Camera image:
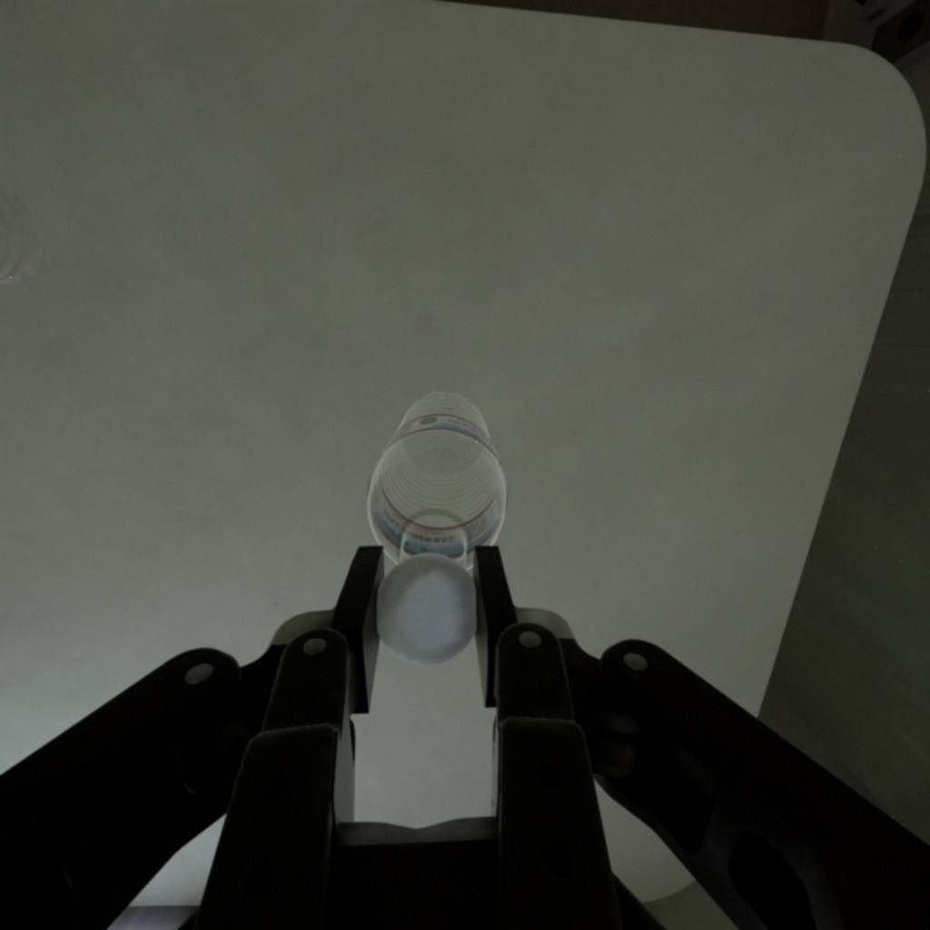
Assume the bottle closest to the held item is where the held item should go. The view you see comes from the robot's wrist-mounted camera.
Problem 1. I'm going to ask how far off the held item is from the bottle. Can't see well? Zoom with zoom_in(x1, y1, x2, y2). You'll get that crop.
zoom_in(330, 510, 540, 720)
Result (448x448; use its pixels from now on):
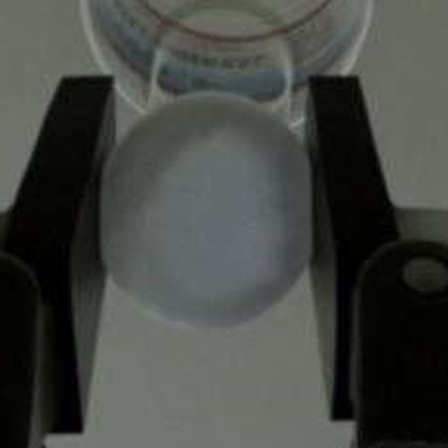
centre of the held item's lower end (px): [209, 199]
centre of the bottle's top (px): [220, 104]
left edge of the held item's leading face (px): [102, 194]
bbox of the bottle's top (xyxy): [149, 39, 291, 166]
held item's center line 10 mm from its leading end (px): [207, 211]
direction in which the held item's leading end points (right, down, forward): [-0.06, 0.16, 0.99]
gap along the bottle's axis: 0.0250 m
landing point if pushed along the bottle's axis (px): [216, 105]
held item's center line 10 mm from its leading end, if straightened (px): [206, 248]
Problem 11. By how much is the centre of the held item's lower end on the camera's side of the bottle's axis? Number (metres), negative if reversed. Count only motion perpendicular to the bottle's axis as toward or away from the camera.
-0.0002
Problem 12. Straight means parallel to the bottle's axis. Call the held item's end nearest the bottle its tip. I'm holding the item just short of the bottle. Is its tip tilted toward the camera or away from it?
Away from the camera.
